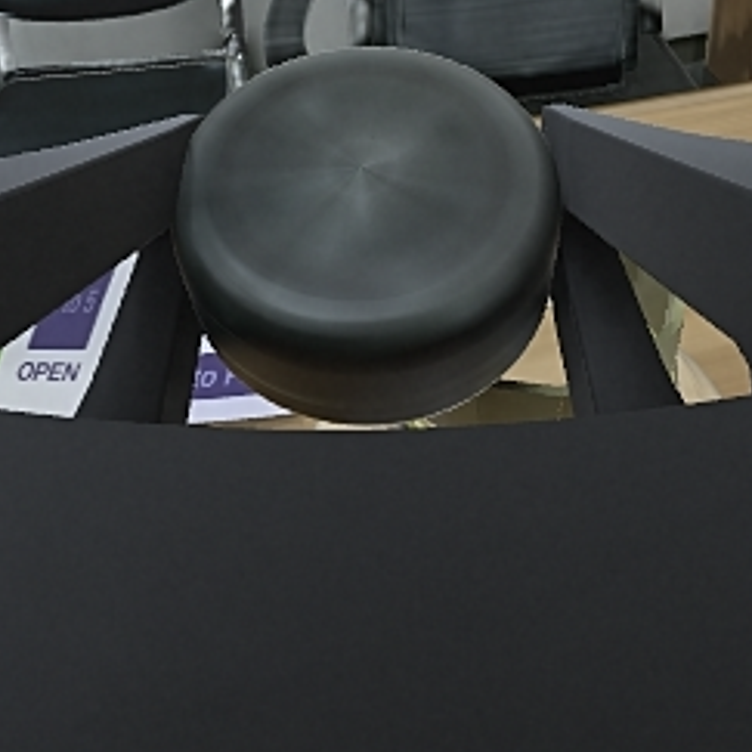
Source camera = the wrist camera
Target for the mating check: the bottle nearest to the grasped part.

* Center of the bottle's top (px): [542, 281]
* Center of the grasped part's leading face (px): [370, 265]
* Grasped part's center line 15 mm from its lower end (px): [363, 186]
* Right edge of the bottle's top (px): [684, 270]
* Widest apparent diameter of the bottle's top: 288 px
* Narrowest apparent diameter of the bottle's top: 203 px
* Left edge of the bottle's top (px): [395, 286]
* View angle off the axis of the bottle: 44.7°
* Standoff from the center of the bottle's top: 6 mm
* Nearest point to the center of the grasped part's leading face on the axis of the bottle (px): [544, 244]
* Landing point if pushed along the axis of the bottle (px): [374, 301]
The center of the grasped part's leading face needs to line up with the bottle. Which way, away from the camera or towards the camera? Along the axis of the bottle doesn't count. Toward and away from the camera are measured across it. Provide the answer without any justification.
Away
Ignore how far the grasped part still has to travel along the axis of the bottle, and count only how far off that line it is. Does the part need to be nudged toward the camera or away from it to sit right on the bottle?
Away from it
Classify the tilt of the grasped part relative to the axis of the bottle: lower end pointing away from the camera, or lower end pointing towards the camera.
Away
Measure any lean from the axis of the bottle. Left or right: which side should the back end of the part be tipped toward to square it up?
Left
